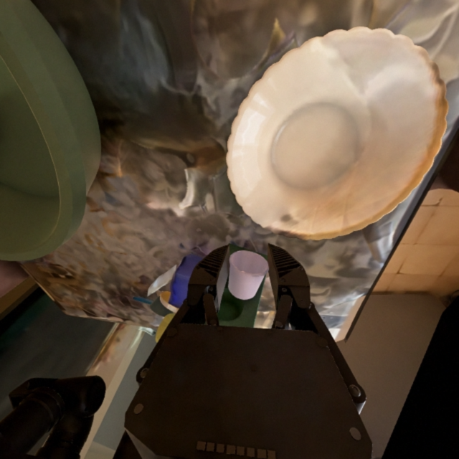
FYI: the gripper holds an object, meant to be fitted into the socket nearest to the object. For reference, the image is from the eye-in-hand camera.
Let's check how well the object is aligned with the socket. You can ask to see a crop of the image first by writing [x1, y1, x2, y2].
[180, 250, 300, 370]
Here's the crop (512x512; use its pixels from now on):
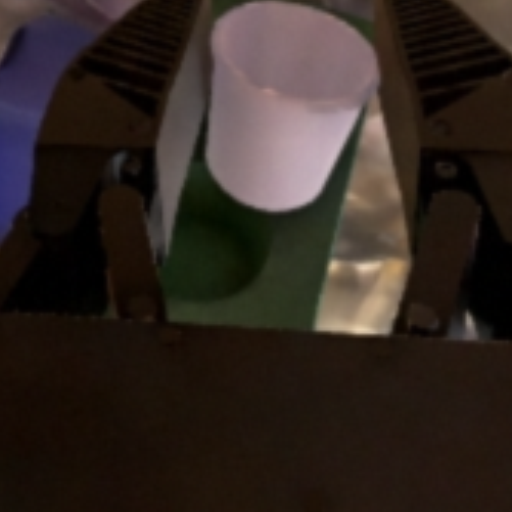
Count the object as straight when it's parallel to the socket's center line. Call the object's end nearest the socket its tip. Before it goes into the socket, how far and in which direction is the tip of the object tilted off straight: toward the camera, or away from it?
10° toward the camera
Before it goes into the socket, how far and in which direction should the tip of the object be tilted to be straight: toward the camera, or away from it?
10° away from the camera
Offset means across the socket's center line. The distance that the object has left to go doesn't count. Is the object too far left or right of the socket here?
right
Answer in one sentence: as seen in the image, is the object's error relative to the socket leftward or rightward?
Its error is rightward.
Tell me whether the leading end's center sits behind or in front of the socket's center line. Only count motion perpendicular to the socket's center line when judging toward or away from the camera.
Behind
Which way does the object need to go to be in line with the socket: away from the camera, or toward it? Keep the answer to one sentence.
It needs to go toward the camera.
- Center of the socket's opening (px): (194, 226)
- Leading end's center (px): (264, 168)
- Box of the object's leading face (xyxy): [206, 128, 321, 214]
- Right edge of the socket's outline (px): (271, 247)
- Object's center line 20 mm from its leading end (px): (280, 107)
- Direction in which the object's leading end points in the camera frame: [-0.18, 0.88, 0.44]
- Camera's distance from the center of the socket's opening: 21.6 cm
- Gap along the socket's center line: 4.0 mm
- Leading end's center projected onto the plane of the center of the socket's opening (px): (261, 178)
